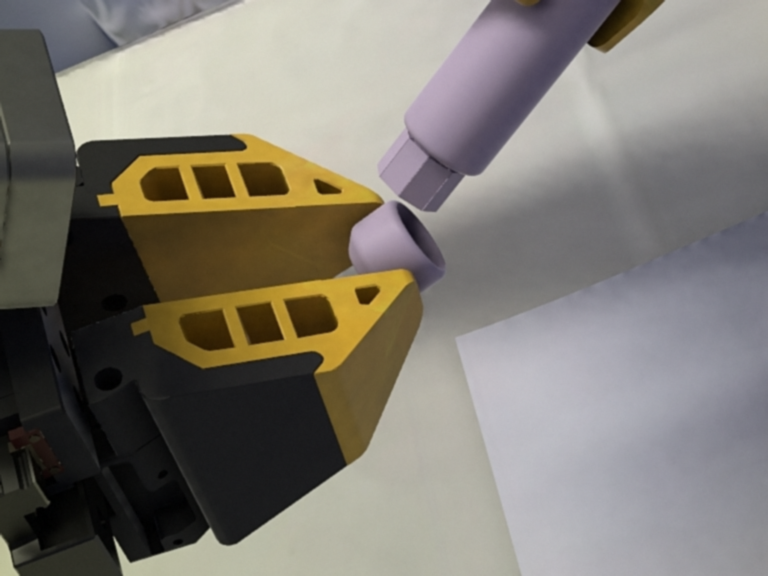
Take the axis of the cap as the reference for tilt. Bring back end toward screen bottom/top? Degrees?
Toward screen bottom, 15°
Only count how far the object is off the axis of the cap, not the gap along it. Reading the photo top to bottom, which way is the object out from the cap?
Toward the top
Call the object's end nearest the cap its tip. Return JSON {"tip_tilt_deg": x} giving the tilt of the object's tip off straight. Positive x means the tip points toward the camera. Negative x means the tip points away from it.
{"tip_tilt_deg": -7}
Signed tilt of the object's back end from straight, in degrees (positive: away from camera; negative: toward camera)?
-7°
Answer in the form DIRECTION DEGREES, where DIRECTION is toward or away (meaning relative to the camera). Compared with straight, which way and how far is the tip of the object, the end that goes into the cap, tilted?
away 7
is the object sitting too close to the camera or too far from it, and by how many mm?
too close to the camera, 6.9 mm
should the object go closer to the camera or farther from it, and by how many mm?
farther from the camera, 6.9 mm
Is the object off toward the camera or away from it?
toward
